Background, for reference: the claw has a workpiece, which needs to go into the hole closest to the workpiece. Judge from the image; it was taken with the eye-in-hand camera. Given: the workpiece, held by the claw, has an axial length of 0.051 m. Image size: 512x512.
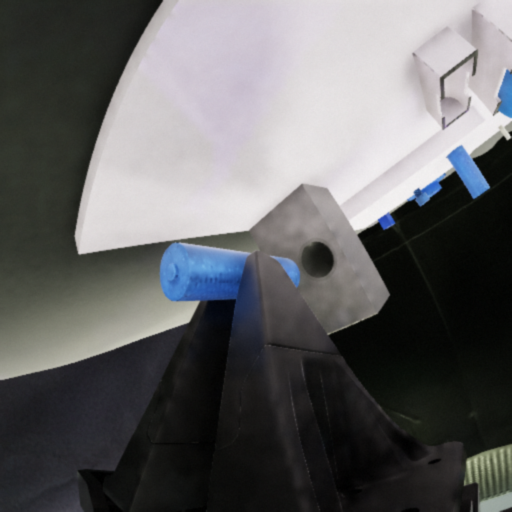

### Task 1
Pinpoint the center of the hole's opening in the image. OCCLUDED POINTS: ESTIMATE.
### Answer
(316, 259)

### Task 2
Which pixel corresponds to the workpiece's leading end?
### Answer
(284, 277)

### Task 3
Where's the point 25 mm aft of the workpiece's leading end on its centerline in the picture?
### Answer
(241, 275)

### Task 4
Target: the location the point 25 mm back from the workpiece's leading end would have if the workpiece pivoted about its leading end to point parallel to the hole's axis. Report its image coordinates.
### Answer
(240, 293)

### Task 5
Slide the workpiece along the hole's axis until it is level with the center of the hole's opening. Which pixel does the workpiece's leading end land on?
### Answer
(311, 266)

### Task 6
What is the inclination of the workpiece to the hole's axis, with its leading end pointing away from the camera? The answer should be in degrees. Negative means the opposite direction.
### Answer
5

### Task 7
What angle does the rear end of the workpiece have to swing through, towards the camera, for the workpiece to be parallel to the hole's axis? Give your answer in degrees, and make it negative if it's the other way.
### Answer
-5

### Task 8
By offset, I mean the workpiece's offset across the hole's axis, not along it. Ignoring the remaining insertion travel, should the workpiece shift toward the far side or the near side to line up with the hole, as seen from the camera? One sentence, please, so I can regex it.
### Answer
It should shift toward the near side.

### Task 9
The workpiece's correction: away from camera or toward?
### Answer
Toward the camera.

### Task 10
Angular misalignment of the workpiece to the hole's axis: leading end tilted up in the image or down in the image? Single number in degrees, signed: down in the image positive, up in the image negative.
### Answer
12

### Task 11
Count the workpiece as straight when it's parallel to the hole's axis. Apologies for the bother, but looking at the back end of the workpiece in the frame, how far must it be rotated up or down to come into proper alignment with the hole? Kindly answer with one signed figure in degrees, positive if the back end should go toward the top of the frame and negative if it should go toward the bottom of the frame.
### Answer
-12°

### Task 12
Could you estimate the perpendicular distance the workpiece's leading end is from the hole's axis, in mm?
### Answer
5
